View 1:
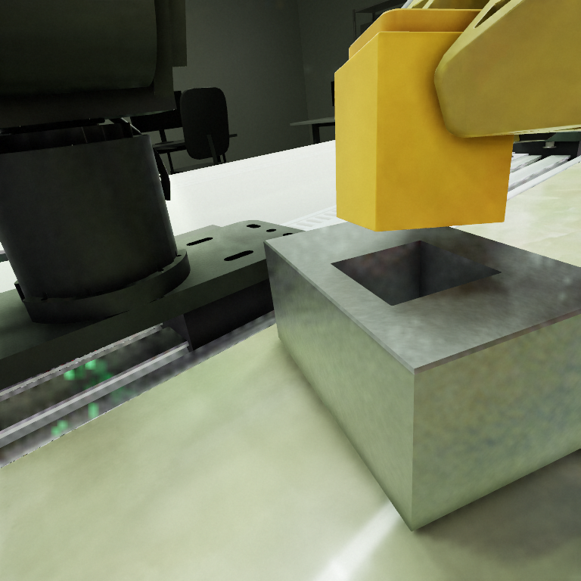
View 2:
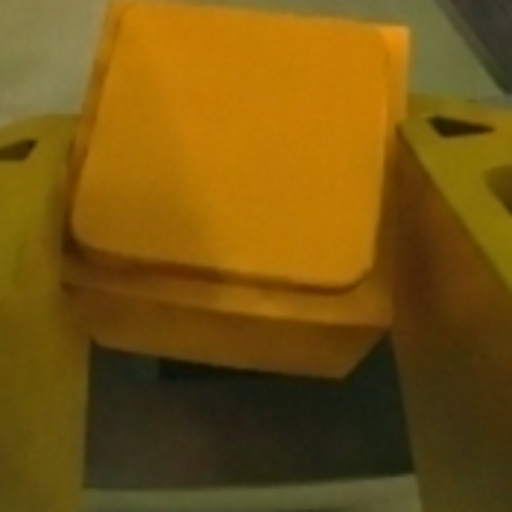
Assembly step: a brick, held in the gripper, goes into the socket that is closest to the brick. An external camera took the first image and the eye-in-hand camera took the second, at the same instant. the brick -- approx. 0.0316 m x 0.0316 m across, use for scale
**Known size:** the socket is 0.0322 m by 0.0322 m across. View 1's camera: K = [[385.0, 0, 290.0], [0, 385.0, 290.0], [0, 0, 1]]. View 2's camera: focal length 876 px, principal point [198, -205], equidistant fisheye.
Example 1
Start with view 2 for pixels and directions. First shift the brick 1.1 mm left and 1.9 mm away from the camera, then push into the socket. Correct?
No. Swing the brick's upper end 4 degrees left and 8 degrees away from the camera, pivoting on its leading end. Roll it 10 degrees counterclockwise, as seen from its upper end. Then make that move, and guide it straight in.

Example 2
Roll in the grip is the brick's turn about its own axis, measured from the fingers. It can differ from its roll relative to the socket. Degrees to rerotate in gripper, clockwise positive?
-11°
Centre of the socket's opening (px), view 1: [408, 267]
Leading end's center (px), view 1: [410, 219]
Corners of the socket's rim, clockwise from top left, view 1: [330, 263], [420, 240], [502, 272], [391, 306]
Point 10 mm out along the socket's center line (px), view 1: [408, 232]
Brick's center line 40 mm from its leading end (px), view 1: [417, 47]
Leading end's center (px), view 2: [238, 253]
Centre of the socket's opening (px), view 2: [237, 275]
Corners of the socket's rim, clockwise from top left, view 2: [132, 187], [337, 171], [357, 368], [125, 381]
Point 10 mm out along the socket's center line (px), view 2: [228, 251]
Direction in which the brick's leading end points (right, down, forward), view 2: [0.04, 0.71, 0.71]
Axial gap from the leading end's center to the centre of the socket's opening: 12.9 mm
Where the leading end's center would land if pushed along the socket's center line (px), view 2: [248, 283]
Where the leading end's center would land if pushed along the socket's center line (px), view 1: [409, 264]

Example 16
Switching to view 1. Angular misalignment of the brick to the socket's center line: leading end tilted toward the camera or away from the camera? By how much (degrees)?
Toward, 9 degrees

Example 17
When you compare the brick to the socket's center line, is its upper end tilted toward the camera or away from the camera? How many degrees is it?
Away, 9 degrees
